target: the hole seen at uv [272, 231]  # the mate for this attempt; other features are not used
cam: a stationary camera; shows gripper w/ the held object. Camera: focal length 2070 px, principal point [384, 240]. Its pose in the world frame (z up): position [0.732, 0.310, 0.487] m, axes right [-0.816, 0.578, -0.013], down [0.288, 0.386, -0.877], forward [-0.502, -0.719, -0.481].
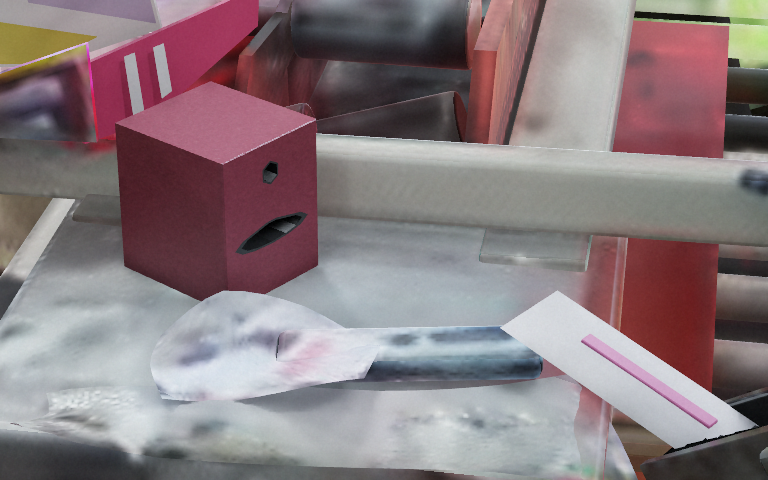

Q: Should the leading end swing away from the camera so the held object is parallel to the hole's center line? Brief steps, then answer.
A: If it were straight, the held object would be seen about 60° from end-on
It's seen about 69° from end-on
Its rear end leans 69 - 60 = 9° away from the camera, so its leading end points towards the camera
So: Yes
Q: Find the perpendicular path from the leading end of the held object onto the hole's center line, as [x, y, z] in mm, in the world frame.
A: [-5.3, -1.4, -13.6]
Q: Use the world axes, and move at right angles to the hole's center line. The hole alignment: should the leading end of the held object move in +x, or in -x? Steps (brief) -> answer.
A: Move down in the image ≈ 7.7 mm, along [0.58, 0.15, -0.80]
Move away from the camera ≈ 12.5 mm, along [-0.78, -0.20, -0.59]
x: 7.7 × 0.58 + 12.5 × -0.78 = -5.3 mm
So: -x
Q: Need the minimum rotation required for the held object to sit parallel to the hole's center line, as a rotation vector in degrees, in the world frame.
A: [14, 4, 0]
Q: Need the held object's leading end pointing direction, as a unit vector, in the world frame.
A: [0.24, -0.94, 0.25]
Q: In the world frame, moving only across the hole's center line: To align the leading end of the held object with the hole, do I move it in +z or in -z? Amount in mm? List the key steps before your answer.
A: Move down in the image ≈ 7.7 mm, along [0.58, 0.15, -0.80]
Move away from the camera ≈ 12.5 mm, along [-0.78, -0.20, -0.59]
z: 7.7 × -0.8 + 12.5 × -0.59 = -13.5 mm
So: -z, 13.5 mm
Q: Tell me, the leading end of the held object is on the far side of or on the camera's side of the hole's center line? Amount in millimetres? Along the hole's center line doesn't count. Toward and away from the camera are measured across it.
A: Camera's side, 12.5 mm
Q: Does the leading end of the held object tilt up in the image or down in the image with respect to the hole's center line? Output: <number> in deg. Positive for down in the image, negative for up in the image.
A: -12
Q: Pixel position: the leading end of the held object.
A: [529, 308]
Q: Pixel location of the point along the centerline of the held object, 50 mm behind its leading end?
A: [659, 397]
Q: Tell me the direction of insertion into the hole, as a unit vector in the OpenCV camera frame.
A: [-0.77, -0.30, 0.57]
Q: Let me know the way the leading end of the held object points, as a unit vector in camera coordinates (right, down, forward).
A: [-0.74, -0.51, 0.43]
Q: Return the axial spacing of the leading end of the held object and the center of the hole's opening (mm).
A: 113.5 mm
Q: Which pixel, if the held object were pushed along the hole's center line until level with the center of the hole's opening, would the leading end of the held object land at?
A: [259, 202]
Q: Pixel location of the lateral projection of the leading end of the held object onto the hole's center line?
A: [538, 339]
